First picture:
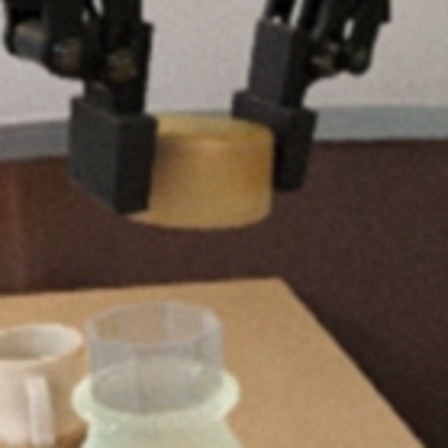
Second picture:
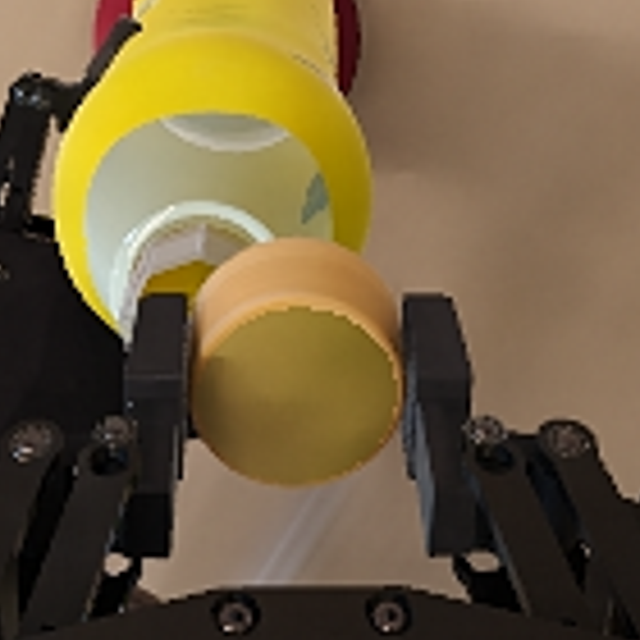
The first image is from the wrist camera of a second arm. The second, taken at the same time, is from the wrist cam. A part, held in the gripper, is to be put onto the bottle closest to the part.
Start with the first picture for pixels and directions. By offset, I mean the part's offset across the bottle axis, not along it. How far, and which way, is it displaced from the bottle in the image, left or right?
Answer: 8.3 mm right
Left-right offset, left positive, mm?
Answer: -8.3 mm
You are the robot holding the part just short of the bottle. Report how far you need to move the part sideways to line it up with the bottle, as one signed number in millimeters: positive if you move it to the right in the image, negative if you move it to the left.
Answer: -8.3 mm
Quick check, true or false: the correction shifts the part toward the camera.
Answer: True
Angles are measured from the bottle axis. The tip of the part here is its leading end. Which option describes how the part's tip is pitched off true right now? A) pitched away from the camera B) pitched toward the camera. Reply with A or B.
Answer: A
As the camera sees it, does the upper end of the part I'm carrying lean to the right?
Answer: Yes
